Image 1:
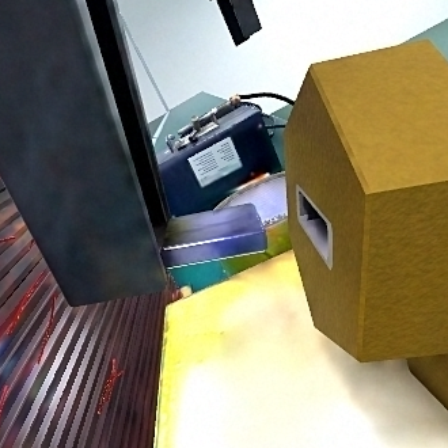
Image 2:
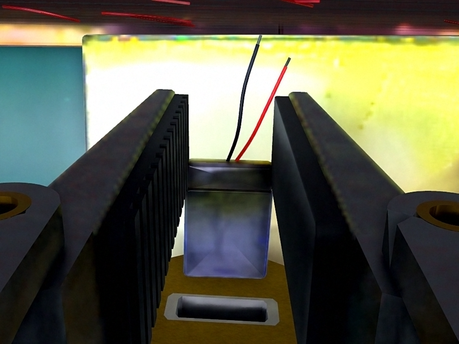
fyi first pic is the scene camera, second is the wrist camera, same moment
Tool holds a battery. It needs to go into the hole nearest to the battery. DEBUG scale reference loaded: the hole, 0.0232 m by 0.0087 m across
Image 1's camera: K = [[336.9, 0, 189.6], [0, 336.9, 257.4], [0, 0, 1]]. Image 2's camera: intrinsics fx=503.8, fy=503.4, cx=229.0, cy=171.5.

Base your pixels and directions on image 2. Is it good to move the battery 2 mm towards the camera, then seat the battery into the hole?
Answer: Not yet. That move goes the wrong way. Turn the battery 2° clockwise, as seen from its rear end. Move the battery 2 mm away from the camera. Then guide it straight in.

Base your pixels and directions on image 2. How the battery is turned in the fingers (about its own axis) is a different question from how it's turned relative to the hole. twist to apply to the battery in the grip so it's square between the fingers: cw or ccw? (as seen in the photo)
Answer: cw

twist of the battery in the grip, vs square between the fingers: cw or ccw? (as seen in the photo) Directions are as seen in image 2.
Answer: ccw
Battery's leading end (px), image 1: (260, 224)
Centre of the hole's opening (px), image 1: (311, 222)
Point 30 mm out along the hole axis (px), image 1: (186, 242)
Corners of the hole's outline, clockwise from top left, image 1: (298, 189), (327, 224), (327, 262), (299, 220)
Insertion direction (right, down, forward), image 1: [0.98, -0.15, -0.12]
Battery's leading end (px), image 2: (224, 273)
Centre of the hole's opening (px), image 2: (222, 308)
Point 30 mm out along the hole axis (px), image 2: (228, 203)
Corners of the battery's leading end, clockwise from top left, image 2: (184, 266), (264, 268), (266, 280), (183, 278)
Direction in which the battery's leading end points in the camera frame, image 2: [-0.05, 0.93, 0.35]
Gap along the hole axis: 12 mm
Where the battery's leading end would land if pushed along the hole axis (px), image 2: (222, 312)
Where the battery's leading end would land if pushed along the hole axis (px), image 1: (311, 216)

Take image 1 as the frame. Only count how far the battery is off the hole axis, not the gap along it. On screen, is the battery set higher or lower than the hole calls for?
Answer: higher
